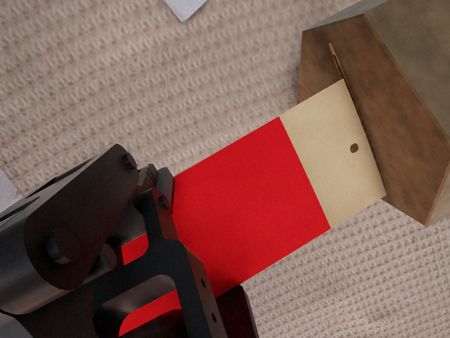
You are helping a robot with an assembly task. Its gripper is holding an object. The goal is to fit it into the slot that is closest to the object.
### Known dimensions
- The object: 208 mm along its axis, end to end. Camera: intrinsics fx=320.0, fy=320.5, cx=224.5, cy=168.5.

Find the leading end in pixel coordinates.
(367, 140)

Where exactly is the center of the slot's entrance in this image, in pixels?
(359, 123)

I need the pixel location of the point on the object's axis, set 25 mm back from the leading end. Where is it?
(325, 165)

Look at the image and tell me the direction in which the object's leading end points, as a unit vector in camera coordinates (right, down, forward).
[0.86, -0.50, 0.06]

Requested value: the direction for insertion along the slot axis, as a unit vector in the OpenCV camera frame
[0.88, -0.47, 0.00]

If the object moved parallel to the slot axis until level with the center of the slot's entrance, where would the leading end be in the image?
(369, 139)

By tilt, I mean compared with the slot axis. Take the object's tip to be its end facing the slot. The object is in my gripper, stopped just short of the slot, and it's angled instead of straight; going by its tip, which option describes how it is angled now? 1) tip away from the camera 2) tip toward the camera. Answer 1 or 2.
1

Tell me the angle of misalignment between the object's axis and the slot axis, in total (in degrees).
4
